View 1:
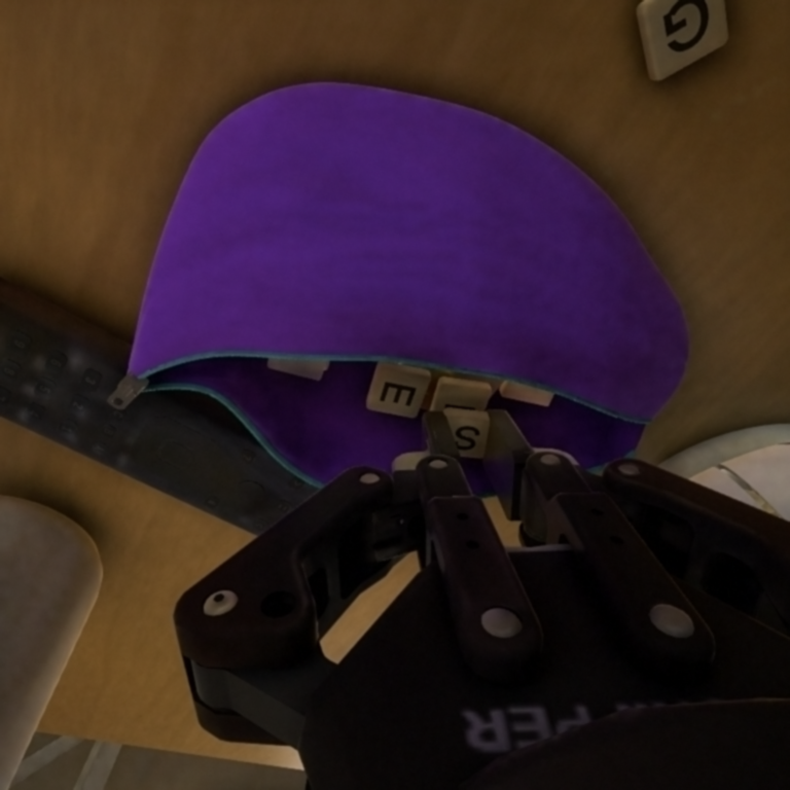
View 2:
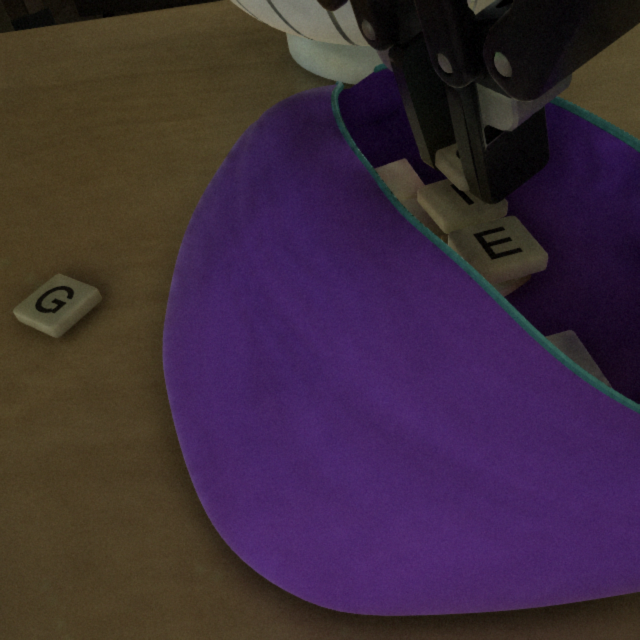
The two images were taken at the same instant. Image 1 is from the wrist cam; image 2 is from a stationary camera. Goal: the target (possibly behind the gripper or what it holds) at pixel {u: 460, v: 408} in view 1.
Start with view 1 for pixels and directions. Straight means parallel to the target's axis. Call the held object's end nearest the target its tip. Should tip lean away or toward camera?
away
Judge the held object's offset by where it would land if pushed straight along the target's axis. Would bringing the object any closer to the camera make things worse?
No
